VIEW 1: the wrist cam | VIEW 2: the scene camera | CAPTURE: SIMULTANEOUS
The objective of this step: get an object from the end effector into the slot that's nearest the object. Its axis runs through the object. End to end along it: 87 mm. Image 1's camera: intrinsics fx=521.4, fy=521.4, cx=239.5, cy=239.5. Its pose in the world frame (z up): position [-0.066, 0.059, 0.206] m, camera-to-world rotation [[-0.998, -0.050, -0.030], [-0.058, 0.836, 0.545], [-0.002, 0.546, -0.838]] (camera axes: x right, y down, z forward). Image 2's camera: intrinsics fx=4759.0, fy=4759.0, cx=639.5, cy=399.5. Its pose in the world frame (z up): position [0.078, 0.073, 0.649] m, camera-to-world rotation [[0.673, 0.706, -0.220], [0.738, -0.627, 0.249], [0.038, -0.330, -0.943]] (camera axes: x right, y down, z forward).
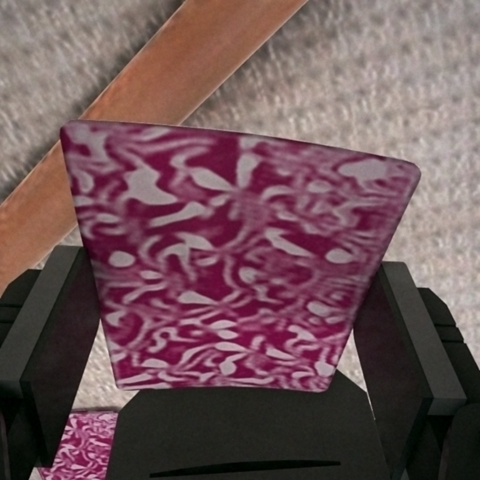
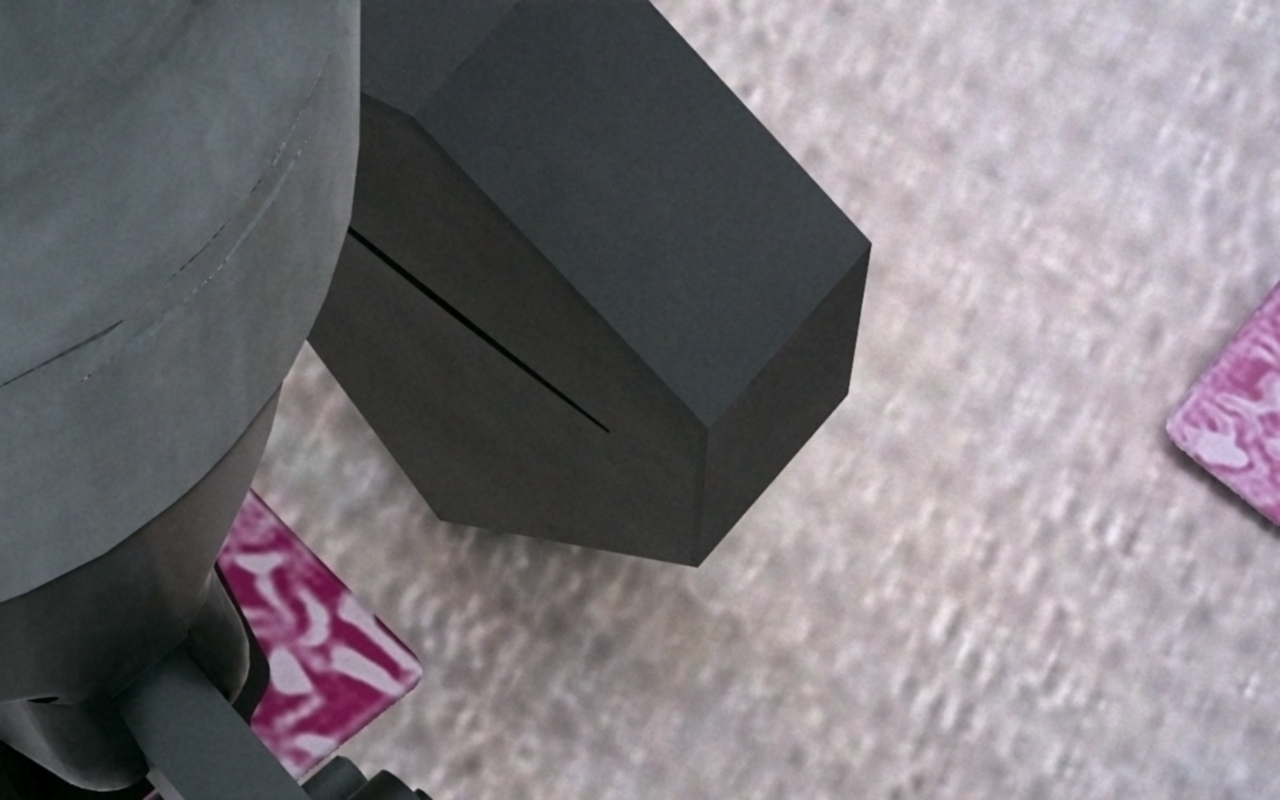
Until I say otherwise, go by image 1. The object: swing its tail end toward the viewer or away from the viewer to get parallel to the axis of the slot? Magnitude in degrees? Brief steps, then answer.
If it were straight, the object would be seen about 41° from end-on
It's seen about 27° from end-on
Its tail end leans 41 - 27 = 14° toward the viewer, so its leading end points away from the viewer
Final answer: 14° away

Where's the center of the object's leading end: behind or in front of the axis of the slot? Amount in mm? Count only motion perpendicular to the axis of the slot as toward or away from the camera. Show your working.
Image 1: leading end at (224, 389), slot at (244, 466)
Image 2: leading end at (271, 501), slot at (422, 287)
Let g be the gap along the axis, d the offset away from image 1's camera, and s the offset to the right in image 1
s ≈ -2.8 mm
In image 1 it looks 20.4 mm out along the axis: 0.55 g + 0.83 d + 0.01 s = 20.4
In image 2 it looks 31.0 mm out along the axis: 0.96 g + 0.25 d + 0.1 s = 31.0
Solving: g = 31.6 mm, d = 3.7 mm
Final answer: 3.7 mm behind

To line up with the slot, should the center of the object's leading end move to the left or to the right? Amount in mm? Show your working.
Leading end at (224, 389), slot at (244, 466)
Gap along the axis ≈ 31.6 mm
Pushed straight in, it lands at (234, 458)
Its miss has a component of 9.0 px to the left
Scale that way ≈ 3.23 px/mm
Offset = 9.0 / 3.23 = 2.8 mm
Final answer: 2.8 mm right

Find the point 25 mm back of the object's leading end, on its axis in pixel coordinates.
(226, 341)

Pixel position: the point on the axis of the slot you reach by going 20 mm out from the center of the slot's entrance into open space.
(239, 424)

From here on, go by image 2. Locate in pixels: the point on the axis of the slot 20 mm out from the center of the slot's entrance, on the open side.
(313, 406)

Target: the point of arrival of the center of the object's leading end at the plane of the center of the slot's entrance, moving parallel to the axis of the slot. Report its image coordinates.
(442, 312)
